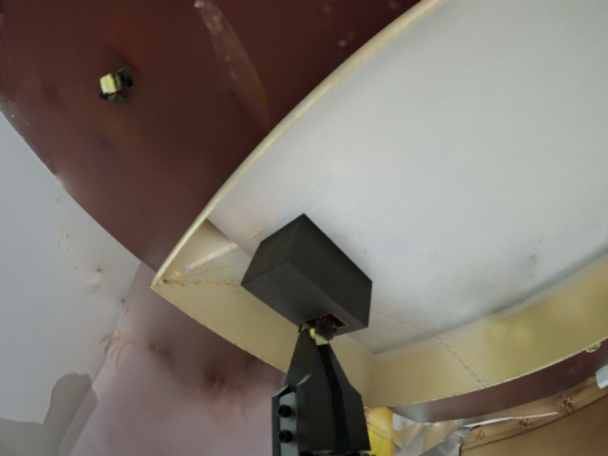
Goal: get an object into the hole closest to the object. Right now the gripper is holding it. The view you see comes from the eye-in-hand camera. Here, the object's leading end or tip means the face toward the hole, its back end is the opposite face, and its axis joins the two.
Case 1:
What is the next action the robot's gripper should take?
Tilt the object's back end 8° closer to the camera, pivoting on its leading end. Turn it 8° clockwise, as seen from its back end. Shift the object 3.2 mm right and 2.3 mm farther from the camera. Then guide it straight in.
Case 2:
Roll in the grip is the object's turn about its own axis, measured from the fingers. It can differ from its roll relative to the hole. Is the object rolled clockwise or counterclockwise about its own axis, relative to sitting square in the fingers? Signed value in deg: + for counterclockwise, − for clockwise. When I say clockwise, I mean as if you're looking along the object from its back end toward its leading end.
5
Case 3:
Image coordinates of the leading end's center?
(318, 322)
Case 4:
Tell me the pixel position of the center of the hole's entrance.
(324, 323)
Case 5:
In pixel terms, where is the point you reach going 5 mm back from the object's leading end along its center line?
(316, 331)
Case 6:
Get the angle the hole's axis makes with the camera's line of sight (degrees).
61
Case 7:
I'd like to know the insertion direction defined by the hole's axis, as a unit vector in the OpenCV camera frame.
[0.22, -0.64, 0.73]
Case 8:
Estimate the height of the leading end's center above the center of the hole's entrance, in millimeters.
1.4
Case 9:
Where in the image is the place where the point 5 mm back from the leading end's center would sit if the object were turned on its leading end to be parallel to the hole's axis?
(316, 331)
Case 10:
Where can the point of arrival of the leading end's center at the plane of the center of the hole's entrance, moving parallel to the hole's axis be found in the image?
(319, 320)
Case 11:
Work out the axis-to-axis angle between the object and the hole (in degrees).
8
